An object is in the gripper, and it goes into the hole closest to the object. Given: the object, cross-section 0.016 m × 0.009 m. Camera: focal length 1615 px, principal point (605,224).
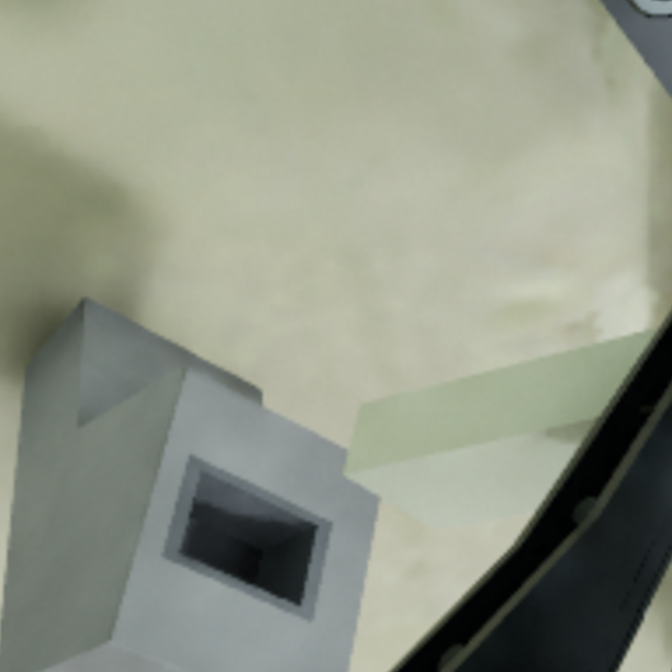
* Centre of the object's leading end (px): (398,468)
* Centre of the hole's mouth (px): (251,538)
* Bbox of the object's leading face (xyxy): [342, 404, 450, 530]
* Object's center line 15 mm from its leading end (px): (495,446)
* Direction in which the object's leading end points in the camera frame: [-0.79, 0.25, 0.56]
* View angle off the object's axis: 47 degrees
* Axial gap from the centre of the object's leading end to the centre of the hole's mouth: 29.5 mm
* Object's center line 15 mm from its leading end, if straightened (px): (483,428)
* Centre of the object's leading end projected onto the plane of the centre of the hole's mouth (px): (252,536)
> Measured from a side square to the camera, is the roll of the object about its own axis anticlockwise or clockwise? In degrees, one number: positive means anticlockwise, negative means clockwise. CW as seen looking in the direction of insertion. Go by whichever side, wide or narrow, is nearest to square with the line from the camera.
-33
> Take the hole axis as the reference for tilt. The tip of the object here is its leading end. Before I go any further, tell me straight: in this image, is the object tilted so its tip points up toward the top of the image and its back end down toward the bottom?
Yes
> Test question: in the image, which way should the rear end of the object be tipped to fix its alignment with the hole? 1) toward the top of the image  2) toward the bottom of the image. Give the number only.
1
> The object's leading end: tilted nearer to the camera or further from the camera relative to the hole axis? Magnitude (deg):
Nearer, 3 degrees
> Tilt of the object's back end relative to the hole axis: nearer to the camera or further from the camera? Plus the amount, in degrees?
Further, 3 degrees
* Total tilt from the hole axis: 9 degrees
